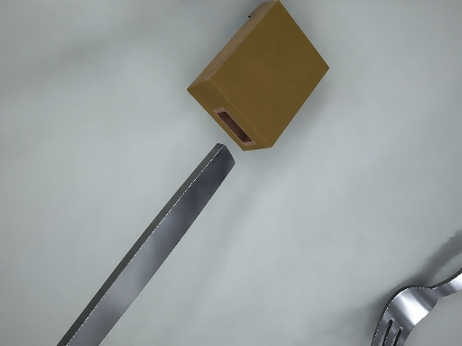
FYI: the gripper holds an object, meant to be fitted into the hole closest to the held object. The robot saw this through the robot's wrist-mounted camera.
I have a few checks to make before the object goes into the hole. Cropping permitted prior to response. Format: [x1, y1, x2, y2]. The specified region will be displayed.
[110, 70, 320, 280]
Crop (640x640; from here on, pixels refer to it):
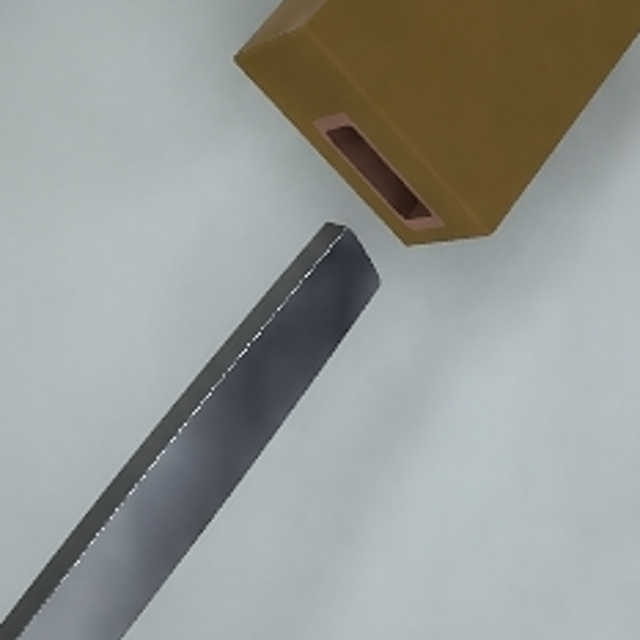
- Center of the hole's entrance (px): (378, 173)
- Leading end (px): (356, 250)
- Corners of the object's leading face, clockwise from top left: (327, 217), (349, 222), (384, 283), (363, 276)
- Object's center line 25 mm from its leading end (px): (221, 425)
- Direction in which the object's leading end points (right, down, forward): [0.56, -0.74, 0.37]
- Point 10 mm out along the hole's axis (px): (330, 235)
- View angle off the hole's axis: 64 degrees
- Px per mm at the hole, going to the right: 8.5
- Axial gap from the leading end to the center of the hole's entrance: 12 mm
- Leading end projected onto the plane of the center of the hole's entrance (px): (416, 173)
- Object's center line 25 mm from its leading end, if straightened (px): (220, 426)
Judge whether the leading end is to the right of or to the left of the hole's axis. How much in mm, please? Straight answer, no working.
Right, 3 mm
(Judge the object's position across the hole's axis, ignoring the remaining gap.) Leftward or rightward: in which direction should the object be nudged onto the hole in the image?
Leftward
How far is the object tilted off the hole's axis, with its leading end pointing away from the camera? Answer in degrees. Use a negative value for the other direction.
+1
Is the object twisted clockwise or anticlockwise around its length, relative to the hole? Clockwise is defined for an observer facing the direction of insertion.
Clockwise
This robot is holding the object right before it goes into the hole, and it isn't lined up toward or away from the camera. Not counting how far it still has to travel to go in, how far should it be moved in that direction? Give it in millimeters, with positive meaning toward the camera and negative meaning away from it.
-6 mm
